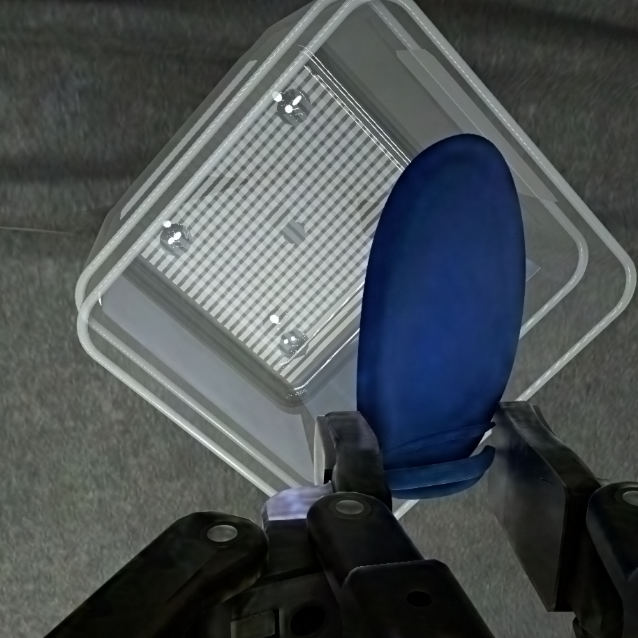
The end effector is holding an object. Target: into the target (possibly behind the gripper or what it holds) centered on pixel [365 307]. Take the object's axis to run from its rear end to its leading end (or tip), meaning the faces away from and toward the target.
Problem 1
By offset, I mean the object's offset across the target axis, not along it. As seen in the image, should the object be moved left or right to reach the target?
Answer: Right
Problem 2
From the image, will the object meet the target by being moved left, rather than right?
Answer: No
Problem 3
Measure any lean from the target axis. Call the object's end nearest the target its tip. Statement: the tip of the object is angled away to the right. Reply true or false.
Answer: true
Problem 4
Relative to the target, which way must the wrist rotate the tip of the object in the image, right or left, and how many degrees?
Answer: Left, 8 degrees
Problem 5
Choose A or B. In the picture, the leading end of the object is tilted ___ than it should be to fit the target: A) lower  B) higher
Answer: A
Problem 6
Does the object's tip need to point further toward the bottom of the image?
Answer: No
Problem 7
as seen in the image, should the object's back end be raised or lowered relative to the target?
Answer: it should be lowered.
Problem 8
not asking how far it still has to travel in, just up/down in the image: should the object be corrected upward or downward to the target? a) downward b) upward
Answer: a
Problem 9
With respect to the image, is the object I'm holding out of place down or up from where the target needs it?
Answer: up
